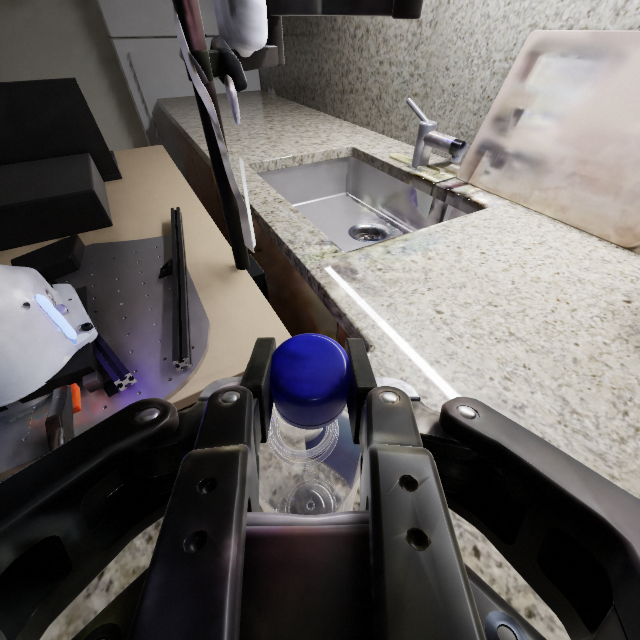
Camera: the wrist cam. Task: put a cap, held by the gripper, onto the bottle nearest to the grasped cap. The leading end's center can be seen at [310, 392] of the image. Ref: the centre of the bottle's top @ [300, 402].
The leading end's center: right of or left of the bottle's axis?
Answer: right

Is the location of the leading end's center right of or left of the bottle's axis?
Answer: right

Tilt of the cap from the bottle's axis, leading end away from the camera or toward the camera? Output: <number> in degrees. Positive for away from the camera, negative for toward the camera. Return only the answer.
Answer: 5

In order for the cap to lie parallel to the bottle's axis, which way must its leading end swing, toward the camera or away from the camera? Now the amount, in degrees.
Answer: toward, 5°

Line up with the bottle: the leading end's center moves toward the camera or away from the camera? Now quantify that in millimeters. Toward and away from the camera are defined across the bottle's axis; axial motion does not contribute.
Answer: away, 1 mm

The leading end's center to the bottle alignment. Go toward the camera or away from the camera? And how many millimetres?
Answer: away, 1 mm
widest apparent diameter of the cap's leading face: 74 px
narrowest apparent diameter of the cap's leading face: 69 px
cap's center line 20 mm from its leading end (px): [309, 367]
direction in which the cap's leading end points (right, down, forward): [0.00, 0.64, 0.77]
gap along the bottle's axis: 8 mm
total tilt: 5°
